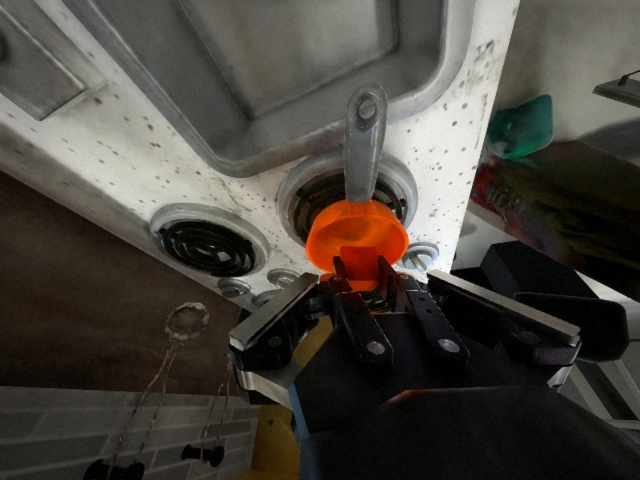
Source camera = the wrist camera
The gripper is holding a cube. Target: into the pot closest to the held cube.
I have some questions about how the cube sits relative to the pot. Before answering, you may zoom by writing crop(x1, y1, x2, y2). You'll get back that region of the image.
crop(280, 180, 460, 360)
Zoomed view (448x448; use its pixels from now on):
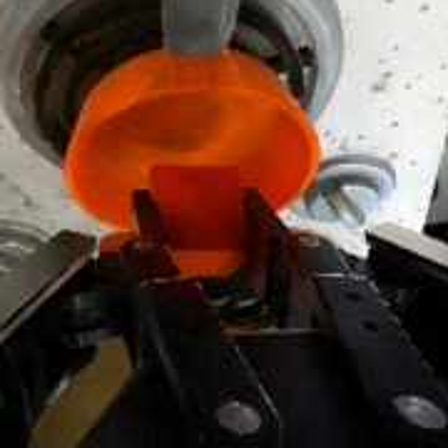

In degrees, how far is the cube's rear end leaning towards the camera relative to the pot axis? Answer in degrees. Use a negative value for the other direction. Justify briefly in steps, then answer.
If it were straight, the cube would be seen about 55° from end-on
It's seen about 65° from end-on
Its rear end leans 65 - 55 = 10° farther from the camera, so its leading end points closer to the camera
So: -10

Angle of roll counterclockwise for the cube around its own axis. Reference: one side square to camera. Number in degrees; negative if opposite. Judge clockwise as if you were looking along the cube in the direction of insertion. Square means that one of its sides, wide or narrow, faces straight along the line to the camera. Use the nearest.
-14

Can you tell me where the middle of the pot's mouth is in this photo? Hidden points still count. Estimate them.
(188, 177)

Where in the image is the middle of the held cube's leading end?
(187, 183)

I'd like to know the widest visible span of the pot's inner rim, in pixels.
240 px

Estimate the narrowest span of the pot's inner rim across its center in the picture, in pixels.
141 px

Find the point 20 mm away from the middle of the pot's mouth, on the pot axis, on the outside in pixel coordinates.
(194, 226)

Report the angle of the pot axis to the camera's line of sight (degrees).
54°

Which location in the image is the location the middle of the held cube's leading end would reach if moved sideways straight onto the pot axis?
(189, 184)

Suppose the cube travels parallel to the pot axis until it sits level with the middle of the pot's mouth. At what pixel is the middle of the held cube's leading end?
(186, 177)
